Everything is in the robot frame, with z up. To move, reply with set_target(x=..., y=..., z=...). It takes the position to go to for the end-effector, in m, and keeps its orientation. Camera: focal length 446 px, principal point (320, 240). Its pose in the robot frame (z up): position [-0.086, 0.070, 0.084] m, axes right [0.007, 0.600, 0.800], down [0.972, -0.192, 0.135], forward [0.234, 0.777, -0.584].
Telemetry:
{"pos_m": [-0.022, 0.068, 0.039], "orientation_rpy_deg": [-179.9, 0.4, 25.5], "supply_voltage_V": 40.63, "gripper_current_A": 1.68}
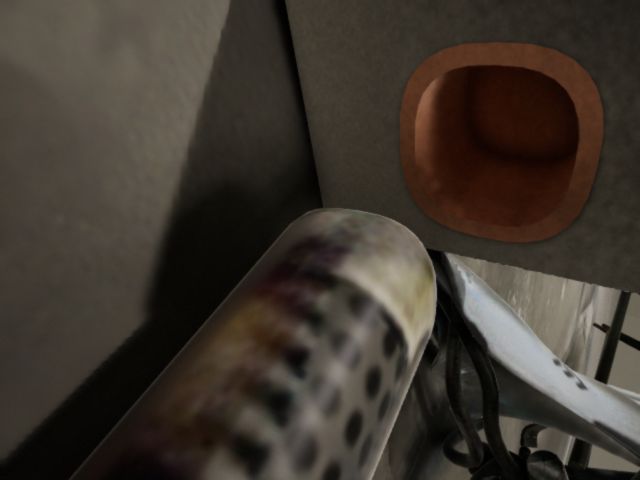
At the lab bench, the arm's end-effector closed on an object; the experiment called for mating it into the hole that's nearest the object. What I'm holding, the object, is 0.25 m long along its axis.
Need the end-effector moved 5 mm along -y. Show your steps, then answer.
Now at [-0.022, 0.068, 0.039]
Move by [0.000, -0.005, 0.000]
x: -0.022 + 0.000 = -0.022
y: 0.068 - 0.005 = 0.063
z: 0.039 + 0.000 = 0.039
Final answer: set_target(x=-0.022, y=0.063, z=0.039)
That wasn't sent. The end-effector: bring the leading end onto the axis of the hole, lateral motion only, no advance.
set_target(x=-0.031, y=0.064, z=0.052)
